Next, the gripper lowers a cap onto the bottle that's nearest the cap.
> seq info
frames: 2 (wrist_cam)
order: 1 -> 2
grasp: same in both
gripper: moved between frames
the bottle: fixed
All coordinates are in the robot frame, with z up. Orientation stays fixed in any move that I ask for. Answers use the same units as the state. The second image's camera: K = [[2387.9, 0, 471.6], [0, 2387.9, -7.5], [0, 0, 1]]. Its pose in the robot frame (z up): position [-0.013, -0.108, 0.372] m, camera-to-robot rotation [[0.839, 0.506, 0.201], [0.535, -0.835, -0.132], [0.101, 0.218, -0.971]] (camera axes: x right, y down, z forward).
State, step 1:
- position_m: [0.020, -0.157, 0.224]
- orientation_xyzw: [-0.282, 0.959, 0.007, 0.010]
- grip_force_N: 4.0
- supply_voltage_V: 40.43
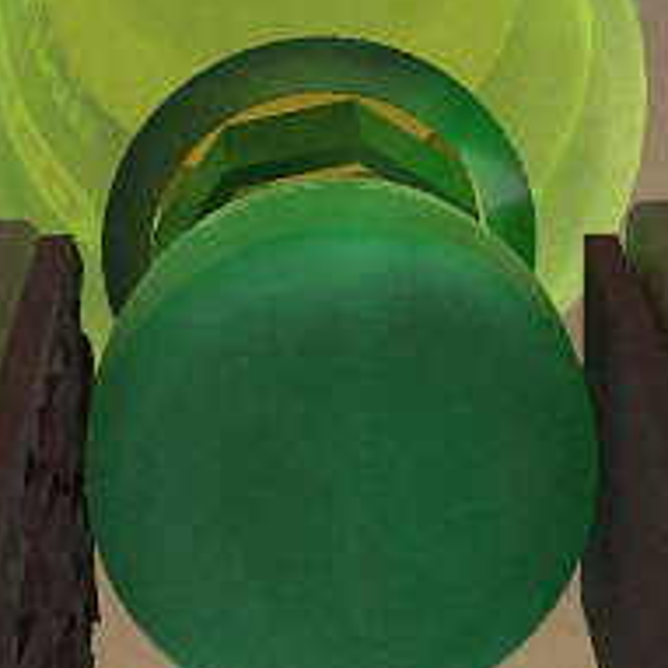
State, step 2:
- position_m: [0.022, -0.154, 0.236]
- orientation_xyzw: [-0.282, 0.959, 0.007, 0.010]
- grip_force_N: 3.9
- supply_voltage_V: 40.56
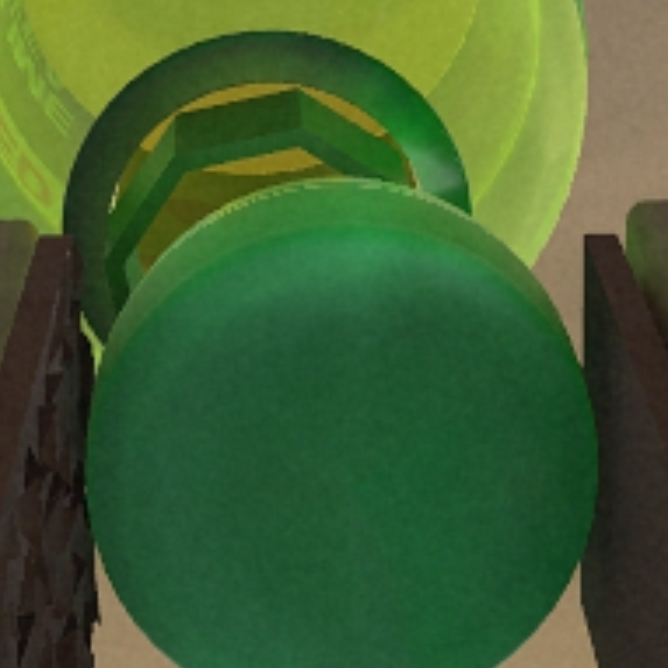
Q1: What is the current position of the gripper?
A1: [0.022, -0.154, 0.236]
